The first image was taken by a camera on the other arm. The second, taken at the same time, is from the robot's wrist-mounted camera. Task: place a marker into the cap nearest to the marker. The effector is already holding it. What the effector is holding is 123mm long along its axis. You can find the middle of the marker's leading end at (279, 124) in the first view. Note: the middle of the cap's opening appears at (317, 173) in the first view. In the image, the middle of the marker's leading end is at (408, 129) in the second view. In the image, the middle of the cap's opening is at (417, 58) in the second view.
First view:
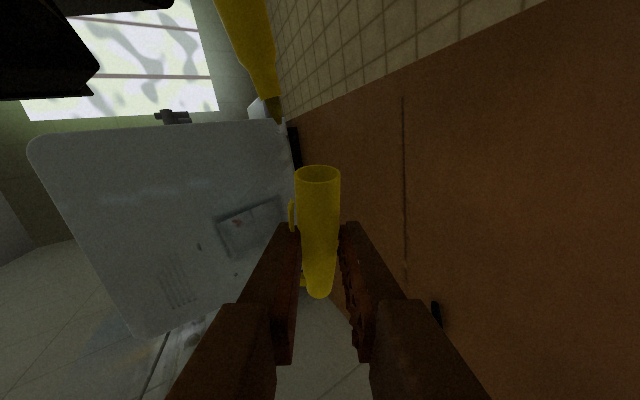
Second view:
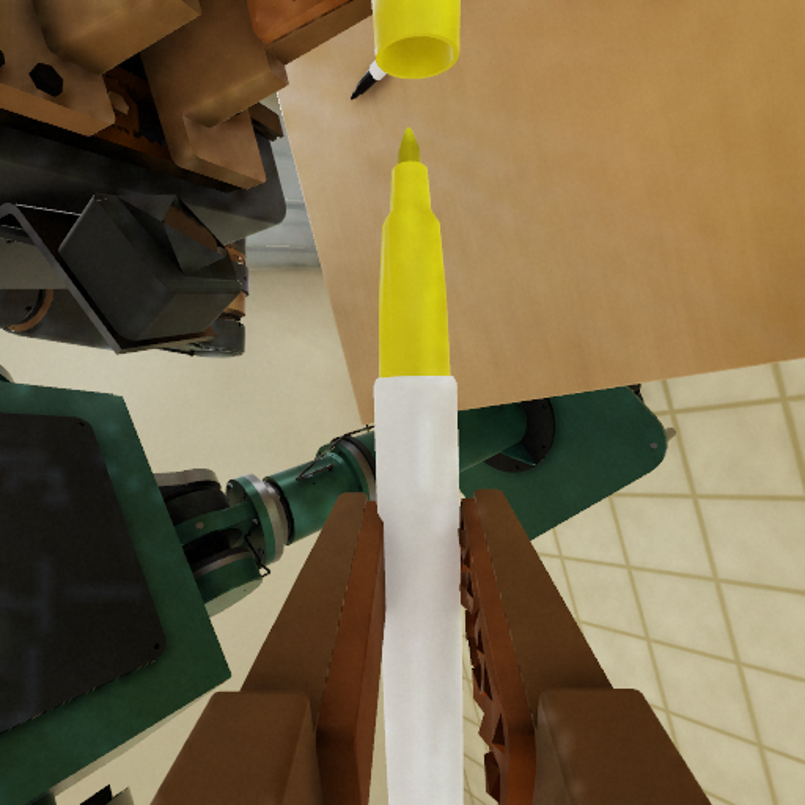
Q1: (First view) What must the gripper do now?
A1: Tilt the marker's tail end 13 degrees right and 5 degrees toward the camera, pivoting on its leading end. Shift the marker 9.0 mm right. Then push it straight in.
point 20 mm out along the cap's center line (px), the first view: (315, 92)
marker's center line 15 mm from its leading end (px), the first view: (256, 51)
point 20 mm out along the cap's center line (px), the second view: (420, 195)
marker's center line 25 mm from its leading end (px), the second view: (412, 302)
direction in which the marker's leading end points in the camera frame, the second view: [-0.03, -1.00, -0.01]
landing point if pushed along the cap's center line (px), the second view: (405, 23)
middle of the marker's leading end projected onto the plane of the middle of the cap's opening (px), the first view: (285, 172)
